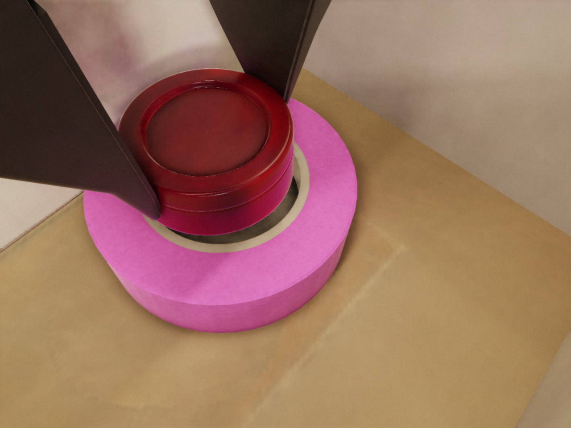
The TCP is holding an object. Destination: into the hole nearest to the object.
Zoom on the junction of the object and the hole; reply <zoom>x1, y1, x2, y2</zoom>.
<zoom>70, 50, 340, 320</zoom>
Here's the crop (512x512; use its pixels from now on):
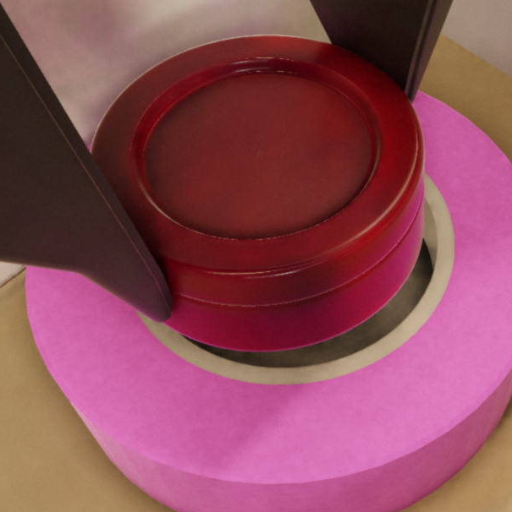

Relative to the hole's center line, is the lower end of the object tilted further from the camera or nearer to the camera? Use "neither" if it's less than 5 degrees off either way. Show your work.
If it were straight, the object would be seen about 39° from end-on
It's seen about 40° from end-on
Its rear end leans 40 - 39 = 1° further from the camera, so its lower end points nearer to the camera
Answer: neither

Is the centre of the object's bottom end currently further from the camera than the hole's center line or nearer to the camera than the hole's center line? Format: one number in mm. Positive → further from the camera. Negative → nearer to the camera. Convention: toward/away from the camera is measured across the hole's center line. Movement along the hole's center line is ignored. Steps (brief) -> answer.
Lower end at [272, 222], hole at [290, 238]
Gap along the axis ≈ 7.0 mm
Pushed straight in, it lands at [277, 250]
Its miss has a component of 10.3 px nearer to the camera
Scale that way ≈ 5.13 px/mm
Offset = 10.3 / 5.13 = 2.0 mm
Answer: -2.0

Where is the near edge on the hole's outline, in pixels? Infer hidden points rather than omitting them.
[310, 365]

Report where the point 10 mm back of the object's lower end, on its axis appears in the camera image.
[264, 176]

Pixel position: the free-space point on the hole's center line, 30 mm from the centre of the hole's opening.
[271, 94]

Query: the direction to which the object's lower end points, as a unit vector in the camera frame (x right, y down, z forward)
[-0.02, 0.54, 0.84]

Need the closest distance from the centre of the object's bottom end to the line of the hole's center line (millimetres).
3.1
